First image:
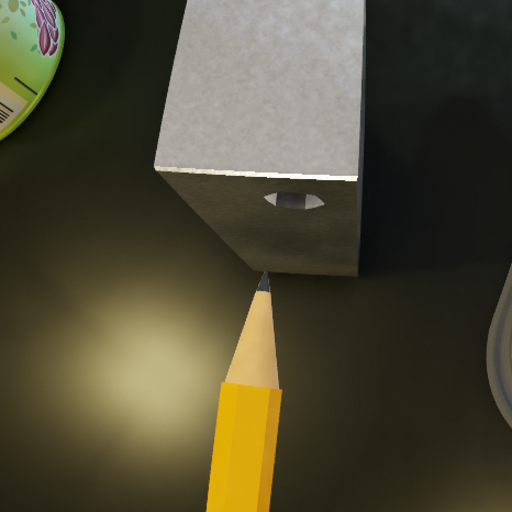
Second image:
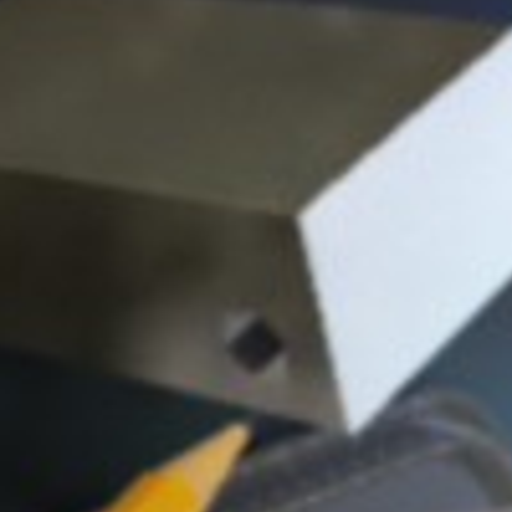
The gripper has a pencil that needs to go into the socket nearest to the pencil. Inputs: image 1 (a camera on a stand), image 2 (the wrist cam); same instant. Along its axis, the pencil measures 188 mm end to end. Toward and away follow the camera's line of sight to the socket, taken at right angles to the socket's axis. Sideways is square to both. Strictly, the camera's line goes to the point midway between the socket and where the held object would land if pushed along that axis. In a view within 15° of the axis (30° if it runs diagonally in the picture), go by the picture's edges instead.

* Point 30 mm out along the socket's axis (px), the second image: (94, 492)
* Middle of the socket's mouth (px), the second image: (254, 345)
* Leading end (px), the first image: (265, 271)
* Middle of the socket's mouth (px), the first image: (294, 200)
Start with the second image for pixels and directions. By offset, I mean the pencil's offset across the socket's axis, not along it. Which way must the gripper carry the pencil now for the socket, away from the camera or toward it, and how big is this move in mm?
Away from the camera, 9.1 mm.
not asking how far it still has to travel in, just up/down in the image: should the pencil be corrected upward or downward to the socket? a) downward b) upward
b
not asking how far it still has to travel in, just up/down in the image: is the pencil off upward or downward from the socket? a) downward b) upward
a
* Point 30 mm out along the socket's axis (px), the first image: (279, 388)
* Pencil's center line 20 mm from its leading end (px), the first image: (248, 415)
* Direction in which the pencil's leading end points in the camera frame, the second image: [0.62, -0.63, 0.47]
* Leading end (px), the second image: (255, 416)
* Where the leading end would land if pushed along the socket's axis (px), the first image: (274, 179)
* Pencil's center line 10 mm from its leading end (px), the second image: (204, 467)
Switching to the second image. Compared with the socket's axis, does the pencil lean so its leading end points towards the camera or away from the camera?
Away
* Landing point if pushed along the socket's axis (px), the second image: (325, 350)
